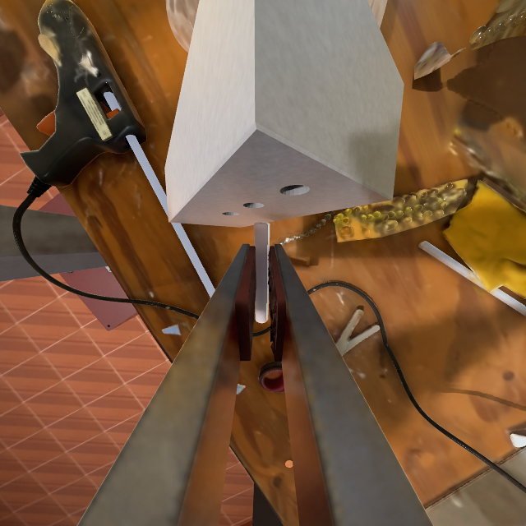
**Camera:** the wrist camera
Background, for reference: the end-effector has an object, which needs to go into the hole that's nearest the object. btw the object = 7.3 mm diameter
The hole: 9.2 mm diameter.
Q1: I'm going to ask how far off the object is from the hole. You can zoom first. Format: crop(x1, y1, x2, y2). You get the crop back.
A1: crop(210, 170, 320, 280)
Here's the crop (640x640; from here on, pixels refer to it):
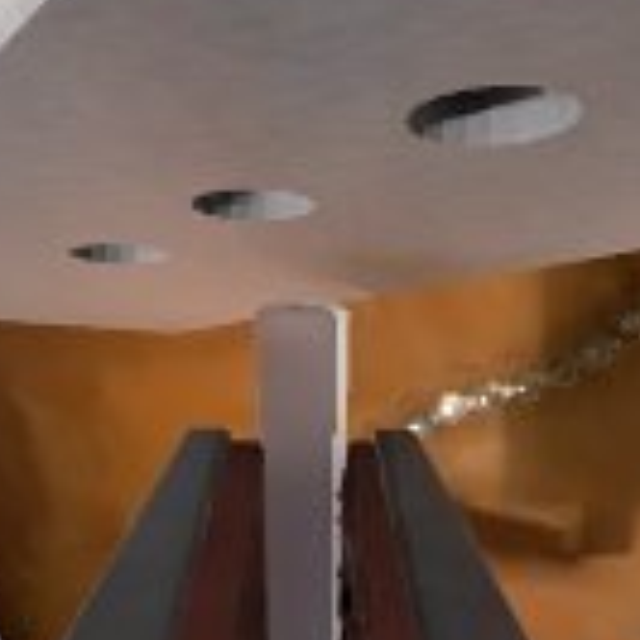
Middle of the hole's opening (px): (253, 205)
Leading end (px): (301, 306)
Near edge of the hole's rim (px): (251, 189)
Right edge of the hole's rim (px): (316, 206)
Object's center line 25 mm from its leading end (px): (301, 599)
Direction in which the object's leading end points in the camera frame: [0.00, -0.95, -0.32]
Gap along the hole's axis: 7 mm
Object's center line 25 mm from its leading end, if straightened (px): (301, 617)
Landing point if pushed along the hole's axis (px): (301, 216)
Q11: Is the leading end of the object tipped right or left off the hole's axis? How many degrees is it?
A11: 0°
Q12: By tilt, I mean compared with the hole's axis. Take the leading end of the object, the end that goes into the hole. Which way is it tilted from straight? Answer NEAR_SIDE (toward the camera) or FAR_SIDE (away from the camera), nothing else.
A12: NEAR_SIDE
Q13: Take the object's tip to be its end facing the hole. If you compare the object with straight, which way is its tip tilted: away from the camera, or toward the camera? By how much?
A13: Toward the camera, 12 degrees
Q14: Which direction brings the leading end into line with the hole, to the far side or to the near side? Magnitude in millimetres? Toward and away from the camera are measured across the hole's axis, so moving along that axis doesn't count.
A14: Near side, 3 mm
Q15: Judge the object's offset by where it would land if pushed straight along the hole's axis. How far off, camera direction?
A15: 3 mm too far from the camera.
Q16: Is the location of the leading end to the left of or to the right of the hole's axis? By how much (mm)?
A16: Right, 4 mm
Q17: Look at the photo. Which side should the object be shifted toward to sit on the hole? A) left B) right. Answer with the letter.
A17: A
